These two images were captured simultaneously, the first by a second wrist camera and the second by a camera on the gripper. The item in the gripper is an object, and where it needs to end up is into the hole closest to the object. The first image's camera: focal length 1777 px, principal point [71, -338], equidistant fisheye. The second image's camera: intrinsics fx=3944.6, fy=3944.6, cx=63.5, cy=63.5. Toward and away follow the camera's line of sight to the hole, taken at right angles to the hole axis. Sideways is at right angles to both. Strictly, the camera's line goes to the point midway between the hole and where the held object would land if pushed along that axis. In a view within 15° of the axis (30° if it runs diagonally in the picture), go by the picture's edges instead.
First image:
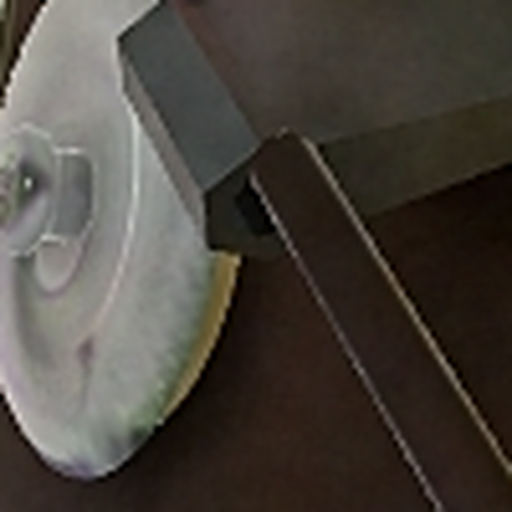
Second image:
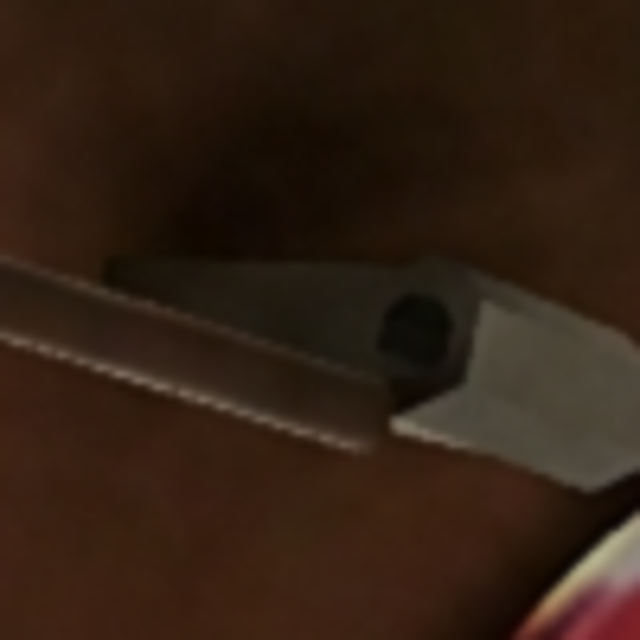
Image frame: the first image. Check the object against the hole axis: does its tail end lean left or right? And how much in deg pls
left, 2°

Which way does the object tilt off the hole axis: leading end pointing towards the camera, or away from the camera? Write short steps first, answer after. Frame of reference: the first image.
Leading end at [274, 150]
30 mm back along its center line: [386, 343]
If it were straight, that would be at [401, 349]
The difference has a component of 12.1 px towards the camera
At about 8.15 px/mm, that's 12.1 / 8.15 = 1.5 mm
Its tail end leans asin(1.5 / 30) = 3° that way, so its leading end points away from the camera
Answer: away

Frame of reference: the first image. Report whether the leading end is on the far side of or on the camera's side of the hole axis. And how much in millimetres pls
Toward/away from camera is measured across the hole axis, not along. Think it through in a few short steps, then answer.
The first image: leading end at [274, 150], hole at [267, 205]
The second image: leading end at [376, 417], hole at [414, 335]
Let g be the gap along the axis, d the offset away from the first image's camera, and s the offset to the right in the first image
s ≈ 3.3 mm
In the first image it looks -4.1 mm out along the axis: 0.67 g + 0.75 d - 0.01 s = -4.1
In the second image it looks 7.7 mm across the axis (down is positive): -0.85 d + 0.52 s = 7.7
Solving: g = 1.8 mm, d = -7.0 mm
Answer: camera's side, 7.0 mm
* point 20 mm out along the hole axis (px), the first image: [344, 332]
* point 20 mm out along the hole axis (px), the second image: [272, 277]
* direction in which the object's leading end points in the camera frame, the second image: [0.62, 0.24, 0.75]
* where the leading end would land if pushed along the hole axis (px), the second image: [387, 421]
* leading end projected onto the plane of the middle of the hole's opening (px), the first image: [268, 140]
